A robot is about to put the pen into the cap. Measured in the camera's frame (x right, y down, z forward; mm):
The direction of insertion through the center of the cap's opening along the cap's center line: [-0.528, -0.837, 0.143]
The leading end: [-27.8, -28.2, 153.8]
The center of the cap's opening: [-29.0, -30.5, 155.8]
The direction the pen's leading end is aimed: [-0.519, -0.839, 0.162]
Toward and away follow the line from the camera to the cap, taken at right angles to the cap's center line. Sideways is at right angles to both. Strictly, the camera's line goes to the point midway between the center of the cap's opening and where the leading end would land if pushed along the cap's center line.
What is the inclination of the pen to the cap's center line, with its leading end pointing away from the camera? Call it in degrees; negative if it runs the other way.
1

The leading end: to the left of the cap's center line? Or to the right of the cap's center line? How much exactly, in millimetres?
left, 0.2 mm

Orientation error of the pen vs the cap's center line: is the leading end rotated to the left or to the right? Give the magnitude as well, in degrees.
right, 1 degree

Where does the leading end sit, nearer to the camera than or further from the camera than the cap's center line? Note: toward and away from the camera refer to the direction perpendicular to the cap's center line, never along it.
nearer
